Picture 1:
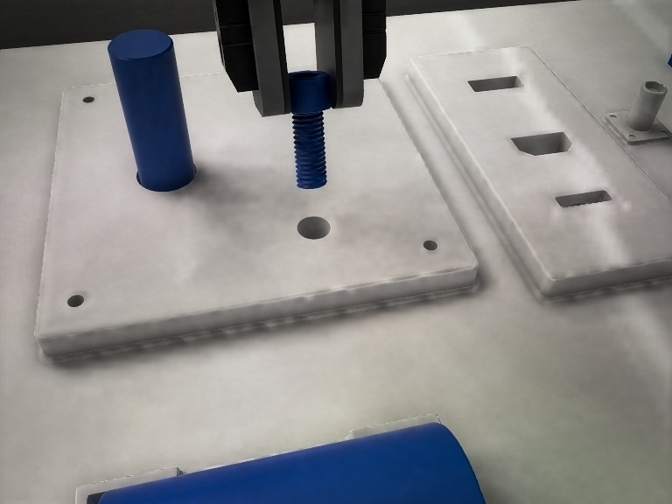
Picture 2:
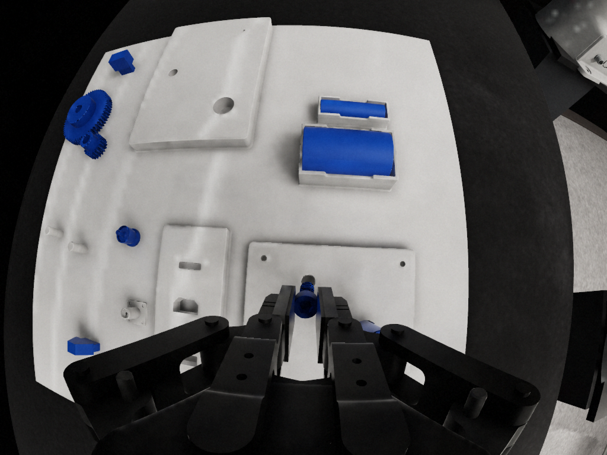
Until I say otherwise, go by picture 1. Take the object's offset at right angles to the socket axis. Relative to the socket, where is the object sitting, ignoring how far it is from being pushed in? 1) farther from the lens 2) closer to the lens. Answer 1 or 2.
1
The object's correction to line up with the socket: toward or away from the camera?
Toward
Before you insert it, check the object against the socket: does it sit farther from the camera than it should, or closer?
Farther
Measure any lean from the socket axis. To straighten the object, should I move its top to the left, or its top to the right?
Top to the right
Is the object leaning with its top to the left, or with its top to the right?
Top to the left
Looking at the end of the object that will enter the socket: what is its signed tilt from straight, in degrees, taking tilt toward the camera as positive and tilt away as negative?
20°
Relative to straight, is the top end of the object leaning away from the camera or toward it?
It leans 20 degrees away from the camera.
